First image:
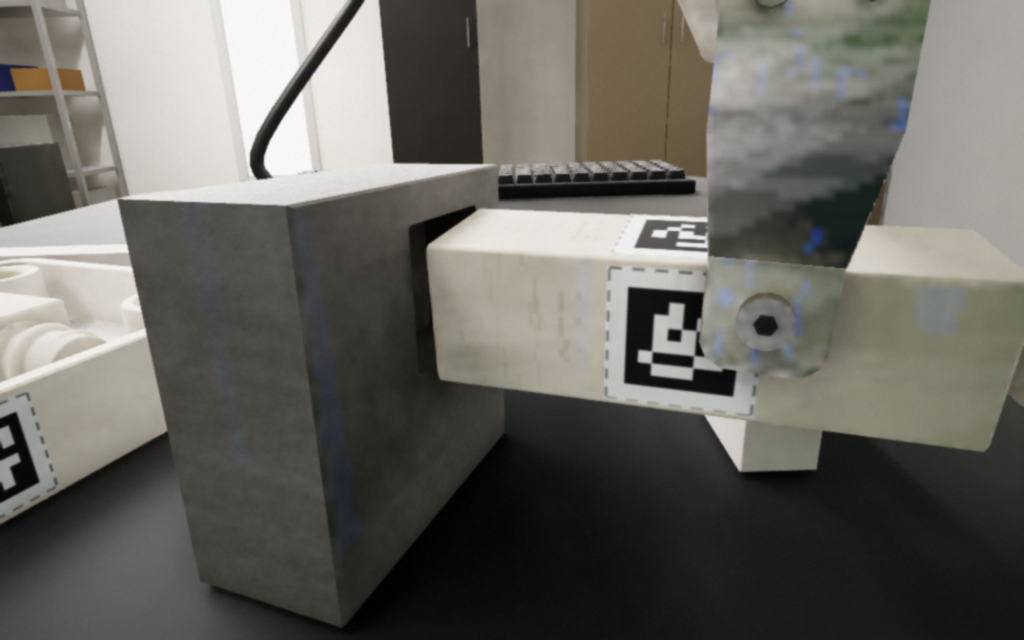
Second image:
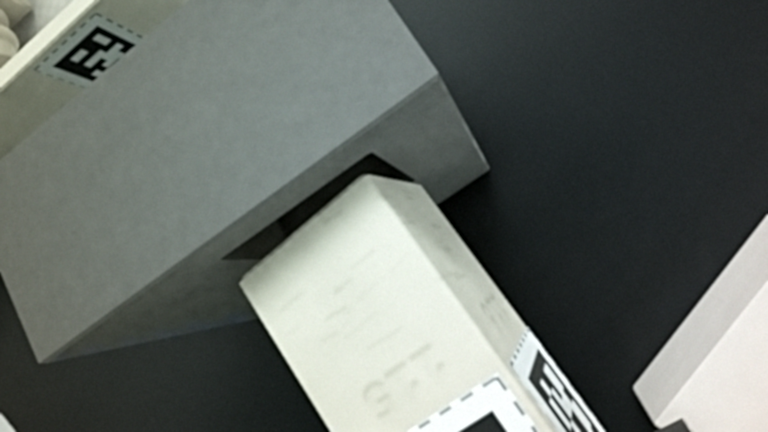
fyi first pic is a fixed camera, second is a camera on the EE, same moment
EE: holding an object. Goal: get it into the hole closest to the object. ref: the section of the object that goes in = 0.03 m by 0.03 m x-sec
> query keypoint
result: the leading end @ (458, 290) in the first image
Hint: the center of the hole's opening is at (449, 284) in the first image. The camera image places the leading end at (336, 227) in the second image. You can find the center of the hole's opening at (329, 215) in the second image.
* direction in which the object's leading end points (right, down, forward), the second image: [-0.57, -0.80, 0.21]
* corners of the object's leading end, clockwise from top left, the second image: (235, 281), (364, 171), (419, 182), (317, 266)
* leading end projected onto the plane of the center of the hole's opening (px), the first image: (448, 289)
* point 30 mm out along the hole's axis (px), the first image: (578, 295)
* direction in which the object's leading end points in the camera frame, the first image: [-0.95, -0.09, 0.29]
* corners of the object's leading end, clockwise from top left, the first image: (423, 245), (478, 207), (485, 323), (437, 381)
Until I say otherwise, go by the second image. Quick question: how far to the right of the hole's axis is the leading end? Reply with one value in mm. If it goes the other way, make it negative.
0.1
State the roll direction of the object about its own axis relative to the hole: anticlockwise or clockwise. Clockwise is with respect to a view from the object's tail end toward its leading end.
anticlockwise
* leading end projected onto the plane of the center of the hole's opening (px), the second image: (330, 216)
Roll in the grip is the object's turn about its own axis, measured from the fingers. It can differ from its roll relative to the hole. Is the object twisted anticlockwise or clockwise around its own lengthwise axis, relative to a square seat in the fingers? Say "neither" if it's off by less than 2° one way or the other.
anticlockwise
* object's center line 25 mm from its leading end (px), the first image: (568, 299)
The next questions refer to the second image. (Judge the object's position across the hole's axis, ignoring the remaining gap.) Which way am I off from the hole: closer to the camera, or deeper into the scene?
Deeper into the scene.
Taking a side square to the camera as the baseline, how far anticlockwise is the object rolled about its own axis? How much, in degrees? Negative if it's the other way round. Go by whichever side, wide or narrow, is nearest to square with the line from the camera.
21
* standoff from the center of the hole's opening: 2.5 mm
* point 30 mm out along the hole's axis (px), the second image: (412, 356)
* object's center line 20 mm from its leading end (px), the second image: (397, 315)
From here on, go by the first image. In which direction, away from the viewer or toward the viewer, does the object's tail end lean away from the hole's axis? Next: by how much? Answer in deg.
4° away
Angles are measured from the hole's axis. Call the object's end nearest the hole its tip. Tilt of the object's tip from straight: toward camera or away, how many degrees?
Toward, 4°
